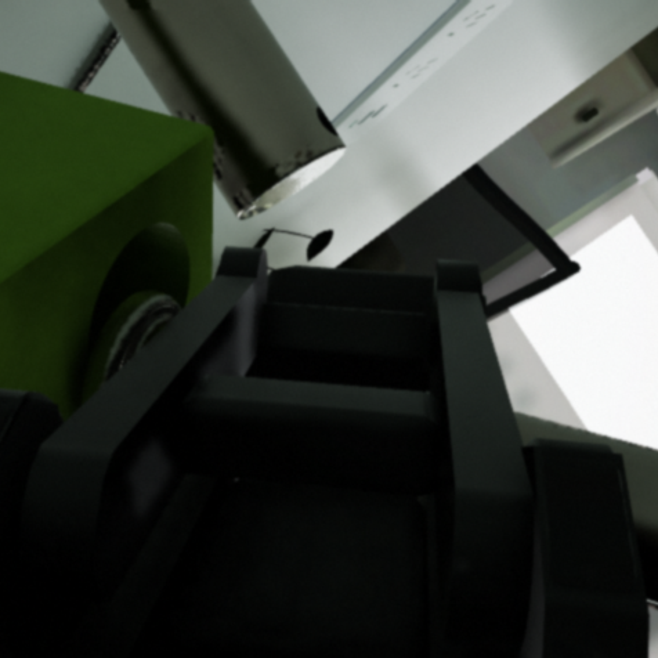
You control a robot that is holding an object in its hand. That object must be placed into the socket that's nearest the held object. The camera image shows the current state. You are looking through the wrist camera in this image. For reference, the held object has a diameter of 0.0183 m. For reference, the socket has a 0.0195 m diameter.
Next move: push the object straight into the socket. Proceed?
Not yet. Swing the object's tail end 4° down in the image and 3° toward the camera, pivoting on its leading end. Shift the object 6.8 mm up in the image and 0.9 mm away from the camera. Then guide it straight in.
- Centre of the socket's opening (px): (141, 311)
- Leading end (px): (123, 372)
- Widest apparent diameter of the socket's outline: 182 px
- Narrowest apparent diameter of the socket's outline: 86 px
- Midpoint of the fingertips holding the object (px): (360, 362)
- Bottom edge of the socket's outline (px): (110, 396)
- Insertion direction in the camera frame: [-0.85, -0.30, 0.43]
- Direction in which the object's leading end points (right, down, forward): [-0.89, -0.24, 0.38]
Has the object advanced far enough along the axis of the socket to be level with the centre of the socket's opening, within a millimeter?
Yes
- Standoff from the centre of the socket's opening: 1.0 mm
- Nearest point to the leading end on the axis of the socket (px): (149, 313)
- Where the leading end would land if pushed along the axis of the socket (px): (115, 369)
